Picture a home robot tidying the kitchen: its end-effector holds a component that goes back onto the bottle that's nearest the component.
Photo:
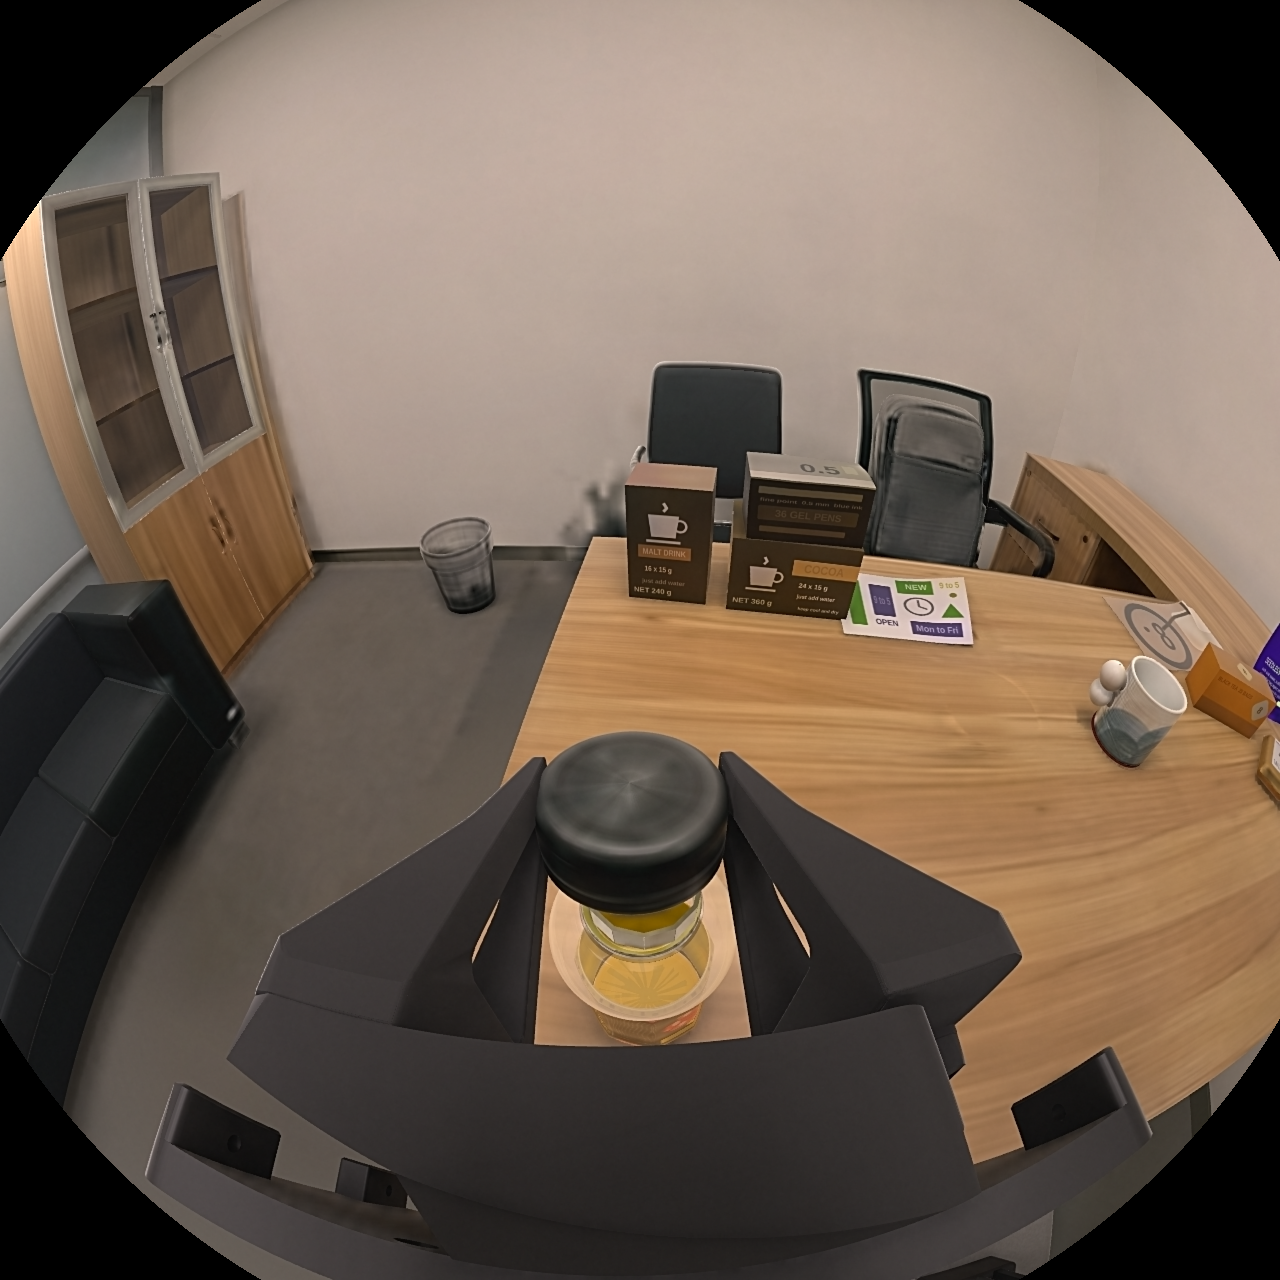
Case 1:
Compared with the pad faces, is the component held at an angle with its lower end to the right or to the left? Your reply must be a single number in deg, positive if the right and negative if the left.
1

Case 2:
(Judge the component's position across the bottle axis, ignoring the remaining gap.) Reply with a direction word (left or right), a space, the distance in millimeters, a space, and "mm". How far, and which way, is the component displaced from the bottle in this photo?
left 2.2 mm

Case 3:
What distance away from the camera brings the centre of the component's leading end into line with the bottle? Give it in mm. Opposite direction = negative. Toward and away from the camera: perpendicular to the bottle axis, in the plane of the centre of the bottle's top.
5.5

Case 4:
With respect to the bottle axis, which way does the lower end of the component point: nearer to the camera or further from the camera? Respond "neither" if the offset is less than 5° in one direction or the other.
Nearer

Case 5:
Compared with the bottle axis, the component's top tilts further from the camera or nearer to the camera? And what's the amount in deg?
Further, 14°
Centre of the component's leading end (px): (632, 840)
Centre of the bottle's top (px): (643, 880)
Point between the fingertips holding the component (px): (633, 775)
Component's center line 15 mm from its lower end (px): (629, 793)
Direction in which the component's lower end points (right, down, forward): [0.02, 0.89, 0.45]

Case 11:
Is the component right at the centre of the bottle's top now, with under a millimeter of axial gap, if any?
No
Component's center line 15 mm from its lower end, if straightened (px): (629, 807)
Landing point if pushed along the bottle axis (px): (636, 898)
